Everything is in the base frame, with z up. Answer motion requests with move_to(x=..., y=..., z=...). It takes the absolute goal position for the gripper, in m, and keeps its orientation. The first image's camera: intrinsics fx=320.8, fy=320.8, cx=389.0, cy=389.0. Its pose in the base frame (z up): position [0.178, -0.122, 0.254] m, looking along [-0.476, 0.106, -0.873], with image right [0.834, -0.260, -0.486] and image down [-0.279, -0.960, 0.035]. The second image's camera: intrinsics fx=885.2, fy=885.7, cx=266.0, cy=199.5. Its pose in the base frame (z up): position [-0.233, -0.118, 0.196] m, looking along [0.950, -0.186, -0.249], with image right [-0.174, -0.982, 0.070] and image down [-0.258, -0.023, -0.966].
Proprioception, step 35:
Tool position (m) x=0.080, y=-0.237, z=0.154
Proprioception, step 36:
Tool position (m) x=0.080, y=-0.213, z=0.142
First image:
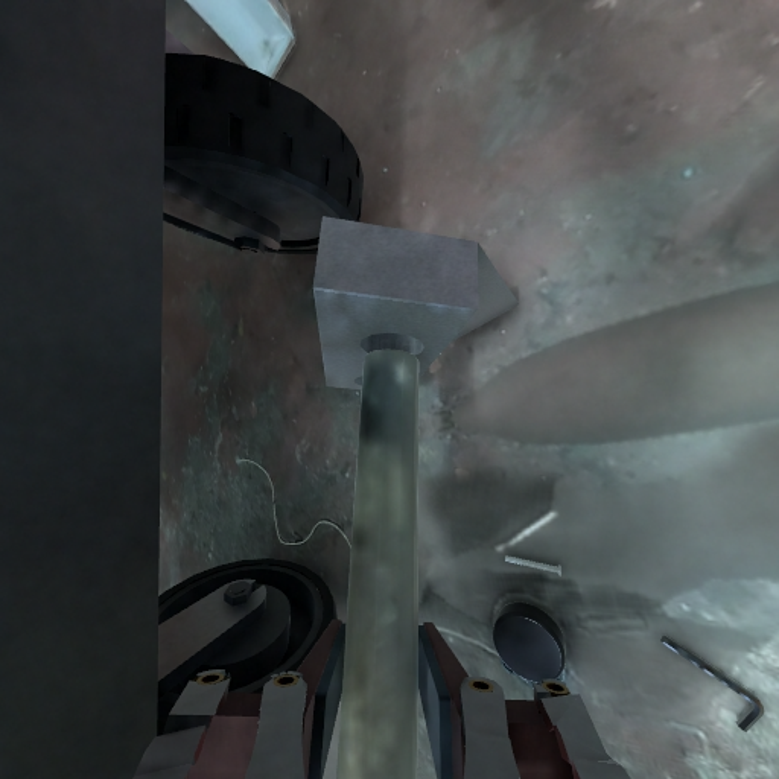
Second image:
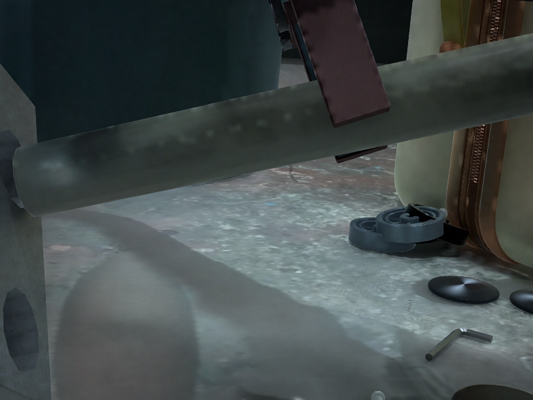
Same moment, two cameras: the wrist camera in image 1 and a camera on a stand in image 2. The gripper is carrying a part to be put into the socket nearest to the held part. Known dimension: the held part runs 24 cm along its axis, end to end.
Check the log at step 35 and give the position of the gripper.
x=0.080, y=-0.237, z=0.154
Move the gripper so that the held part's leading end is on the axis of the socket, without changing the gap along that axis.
move_to(x=0.084, y=-0.212, z=0.147)
